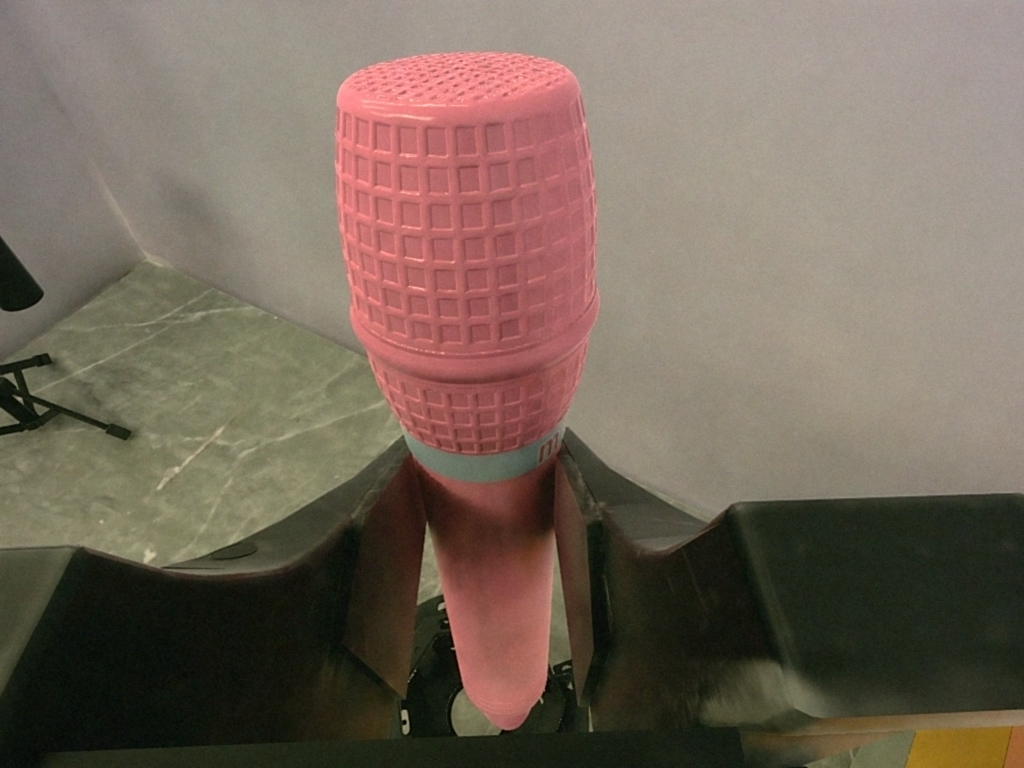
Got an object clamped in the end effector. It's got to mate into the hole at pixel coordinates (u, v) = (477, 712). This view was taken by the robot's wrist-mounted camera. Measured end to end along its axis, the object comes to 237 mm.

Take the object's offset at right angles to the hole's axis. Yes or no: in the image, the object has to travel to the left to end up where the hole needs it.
Yes

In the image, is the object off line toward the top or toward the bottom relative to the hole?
Toward the bottom

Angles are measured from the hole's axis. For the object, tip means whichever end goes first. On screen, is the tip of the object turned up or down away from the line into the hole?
down
